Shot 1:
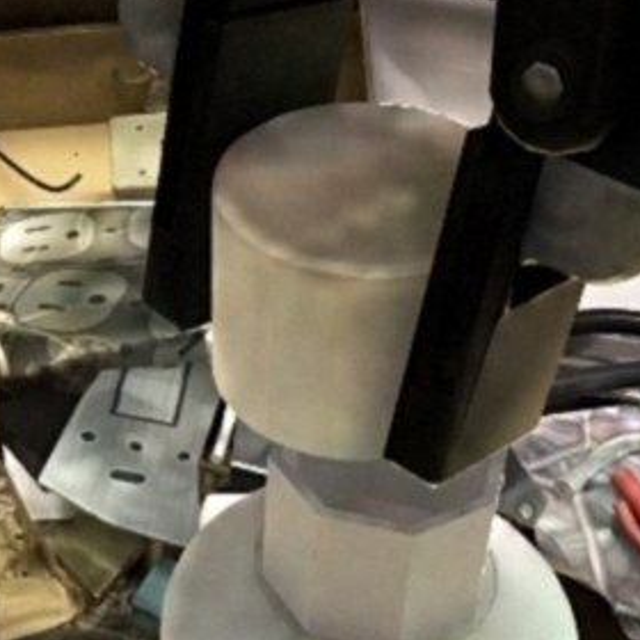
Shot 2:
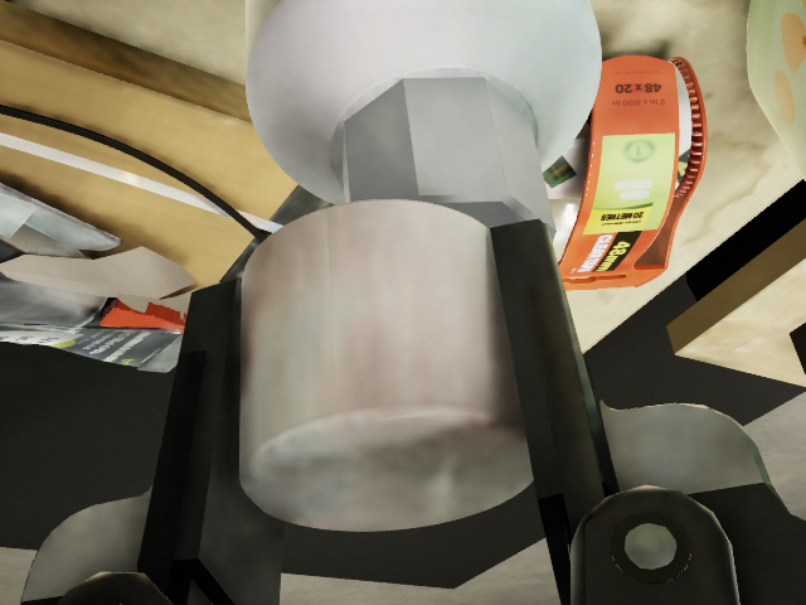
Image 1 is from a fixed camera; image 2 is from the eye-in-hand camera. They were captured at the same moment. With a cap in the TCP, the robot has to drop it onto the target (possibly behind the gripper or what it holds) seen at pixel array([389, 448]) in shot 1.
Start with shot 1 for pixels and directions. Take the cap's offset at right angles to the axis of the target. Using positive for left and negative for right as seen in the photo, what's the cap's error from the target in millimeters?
+5.1 mm

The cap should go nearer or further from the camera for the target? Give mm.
Nearer, 8.6 mm.

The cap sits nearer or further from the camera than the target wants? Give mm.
Further, 8.6 mm.

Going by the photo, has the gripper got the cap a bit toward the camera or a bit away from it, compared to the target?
A bit away from the camera, 8.6 mm.
